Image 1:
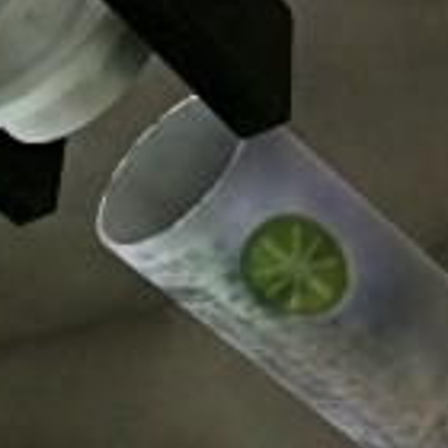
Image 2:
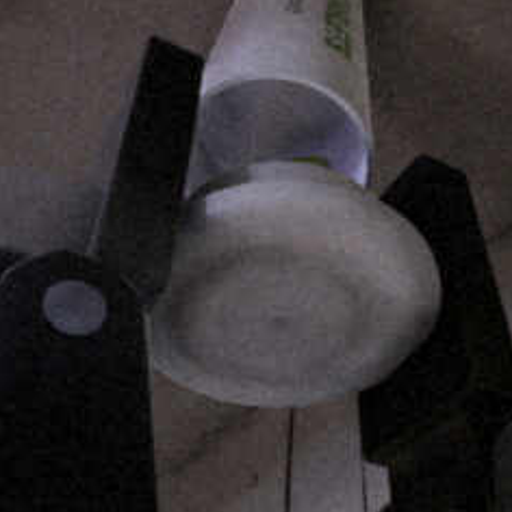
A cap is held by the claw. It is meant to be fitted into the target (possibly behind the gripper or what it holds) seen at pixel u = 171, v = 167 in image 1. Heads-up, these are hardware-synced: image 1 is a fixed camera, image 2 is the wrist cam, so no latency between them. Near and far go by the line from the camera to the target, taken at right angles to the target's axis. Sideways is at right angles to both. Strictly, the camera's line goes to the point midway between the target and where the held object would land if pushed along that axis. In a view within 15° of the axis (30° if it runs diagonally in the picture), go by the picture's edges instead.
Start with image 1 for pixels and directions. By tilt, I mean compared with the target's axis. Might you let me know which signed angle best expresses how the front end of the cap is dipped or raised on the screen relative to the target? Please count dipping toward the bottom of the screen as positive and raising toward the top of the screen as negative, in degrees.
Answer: +5°

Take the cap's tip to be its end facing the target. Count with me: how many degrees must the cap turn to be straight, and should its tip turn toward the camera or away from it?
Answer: 8 degrees, toward the camera.

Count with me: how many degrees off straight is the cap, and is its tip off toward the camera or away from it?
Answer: 8 degrees, away from the camera.

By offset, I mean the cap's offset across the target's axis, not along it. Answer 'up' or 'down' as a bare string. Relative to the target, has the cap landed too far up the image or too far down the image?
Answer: up

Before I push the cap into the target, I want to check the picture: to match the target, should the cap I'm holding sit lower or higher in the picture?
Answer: lower

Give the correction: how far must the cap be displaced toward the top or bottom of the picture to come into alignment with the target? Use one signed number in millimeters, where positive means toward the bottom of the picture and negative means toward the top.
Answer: +3 mm
